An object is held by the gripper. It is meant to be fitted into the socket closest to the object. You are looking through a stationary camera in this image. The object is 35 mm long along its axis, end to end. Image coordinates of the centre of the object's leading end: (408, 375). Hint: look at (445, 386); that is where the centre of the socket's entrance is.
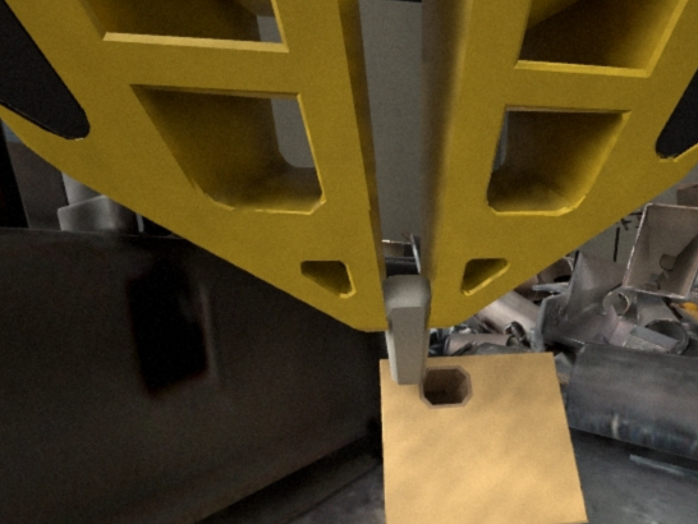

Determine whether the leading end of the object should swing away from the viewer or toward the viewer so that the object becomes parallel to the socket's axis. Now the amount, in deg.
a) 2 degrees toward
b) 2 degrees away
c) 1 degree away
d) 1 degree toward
b
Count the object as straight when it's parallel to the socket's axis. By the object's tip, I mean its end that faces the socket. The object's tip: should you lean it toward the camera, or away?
away
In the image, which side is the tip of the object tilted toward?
Right
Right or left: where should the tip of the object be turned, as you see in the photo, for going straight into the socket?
left
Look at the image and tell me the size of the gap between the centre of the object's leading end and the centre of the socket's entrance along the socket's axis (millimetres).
2.5
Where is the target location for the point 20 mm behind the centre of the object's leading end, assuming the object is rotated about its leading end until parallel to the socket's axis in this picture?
(414, 342)
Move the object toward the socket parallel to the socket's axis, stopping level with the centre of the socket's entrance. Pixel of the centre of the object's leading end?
(408, 378)
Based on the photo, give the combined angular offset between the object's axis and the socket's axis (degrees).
5
